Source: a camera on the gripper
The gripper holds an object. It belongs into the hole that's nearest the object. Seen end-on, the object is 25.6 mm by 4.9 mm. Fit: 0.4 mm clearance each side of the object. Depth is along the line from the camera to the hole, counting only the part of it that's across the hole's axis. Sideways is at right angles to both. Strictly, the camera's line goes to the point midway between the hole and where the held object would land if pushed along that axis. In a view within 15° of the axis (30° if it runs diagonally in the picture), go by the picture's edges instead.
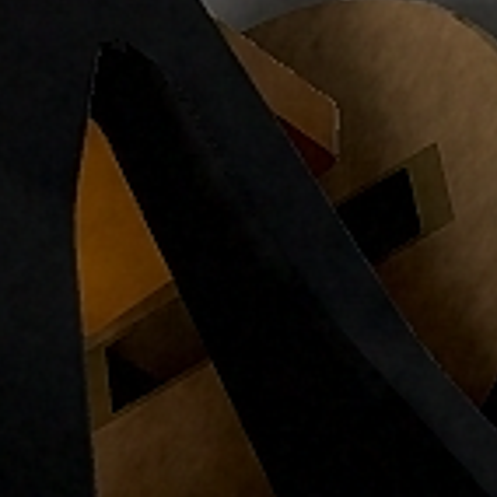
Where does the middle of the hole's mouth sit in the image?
(257,291)
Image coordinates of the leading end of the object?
(212,227)
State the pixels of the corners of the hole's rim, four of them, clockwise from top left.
(105,346), (406,165), (421,232), (112,414)
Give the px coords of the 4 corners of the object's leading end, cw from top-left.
(91,288), (345,109), (344,161), (84,341)
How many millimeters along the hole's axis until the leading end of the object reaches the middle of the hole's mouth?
3 mm
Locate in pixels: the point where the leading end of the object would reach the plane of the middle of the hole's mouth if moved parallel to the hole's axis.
(238,245)
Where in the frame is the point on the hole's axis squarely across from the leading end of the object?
(231,273)
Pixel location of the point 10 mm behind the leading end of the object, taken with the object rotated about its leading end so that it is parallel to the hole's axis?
(116,162)
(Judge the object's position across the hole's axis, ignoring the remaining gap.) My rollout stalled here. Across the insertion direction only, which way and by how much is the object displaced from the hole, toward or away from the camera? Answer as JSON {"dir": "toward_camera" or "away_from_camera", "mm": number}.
{"dir": "away_from_camera", "mm": 4}
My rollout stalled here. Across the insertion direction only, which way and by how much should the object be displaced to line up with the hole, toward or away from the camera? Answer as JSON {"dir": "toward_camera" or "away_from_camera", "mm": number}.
{"dir": "toward_camera", "mm": 4}
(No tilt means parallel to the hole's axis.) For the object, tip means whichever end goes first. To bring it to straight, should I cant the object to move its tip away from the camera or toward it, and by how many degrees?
Tip away from the camera, 12°
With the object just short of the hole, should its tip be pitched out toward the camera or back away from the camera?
Back away from the camera
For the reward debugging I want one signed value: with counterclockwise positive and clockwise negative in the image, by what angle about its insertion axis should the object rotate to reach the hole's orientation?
4°
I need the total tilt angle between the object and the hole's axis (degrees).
12
